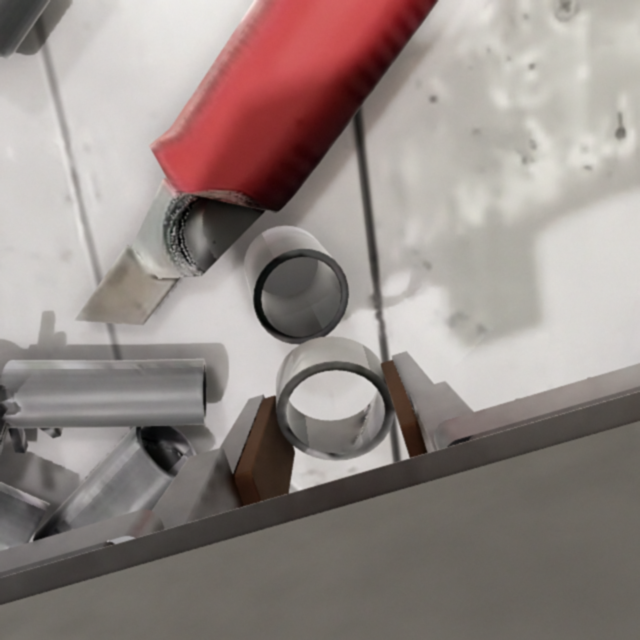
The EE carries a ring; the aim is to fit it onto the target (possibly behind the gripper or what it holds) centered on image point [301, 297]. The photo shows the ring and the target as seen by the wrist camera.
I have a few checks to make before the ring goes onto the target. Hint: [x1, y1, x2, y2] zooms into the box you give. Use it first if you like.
[100, 180, 440, 520]
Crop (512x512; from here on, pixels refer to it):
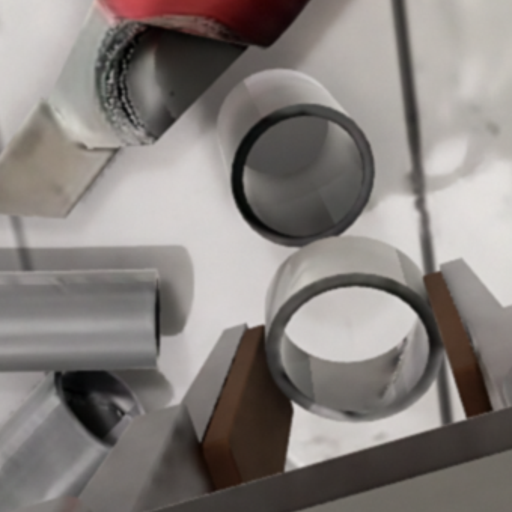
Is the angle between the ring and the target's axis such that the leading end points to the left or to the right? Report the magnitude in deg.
4° right
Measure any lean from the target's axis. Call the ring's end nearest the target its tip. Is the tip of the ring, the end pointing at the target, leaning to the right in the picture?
Yes
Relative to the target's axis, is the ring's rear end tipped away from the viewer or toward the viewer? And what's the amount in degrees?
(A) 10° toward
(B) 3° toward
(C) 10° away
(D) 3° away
D
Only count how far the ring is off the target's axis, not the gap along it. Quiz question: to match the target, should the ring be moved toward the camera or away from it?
Toward it
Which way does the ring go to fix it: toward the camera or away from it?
Toward the camera, 18 mm.
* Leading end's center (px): (348, 304)
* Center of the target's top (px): (303, 176)
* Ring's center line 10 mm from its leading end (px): (352, 333)
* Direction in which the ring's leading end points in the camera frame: [-0.05, -0.35, 0.94]
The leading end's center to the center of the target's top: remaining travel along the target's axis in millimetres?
Can't tell exactly when looking along the axis: probably 4 to 22 mm. A side view would help.
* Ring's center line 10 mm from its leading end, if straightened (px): (356, 329)
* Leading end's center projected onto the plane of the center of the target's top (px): (336, 270)
